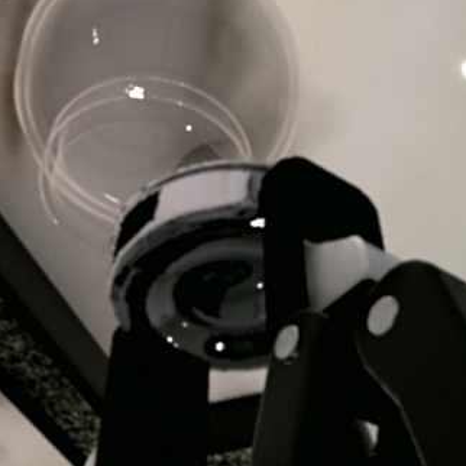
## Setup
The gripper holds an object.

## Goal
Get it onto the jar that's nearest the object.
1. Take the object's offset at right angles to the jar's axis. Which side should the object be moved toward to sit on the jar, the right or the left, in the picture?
left

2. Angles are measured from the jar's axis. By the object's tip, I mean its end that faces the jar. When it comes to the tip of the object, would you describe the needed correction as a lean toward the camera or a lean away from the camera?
Away

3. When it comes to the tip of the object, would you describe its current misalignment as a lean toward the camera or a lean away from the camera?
Toward

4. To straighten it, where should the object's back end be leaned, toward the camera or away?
It should be leaned toward the camera.
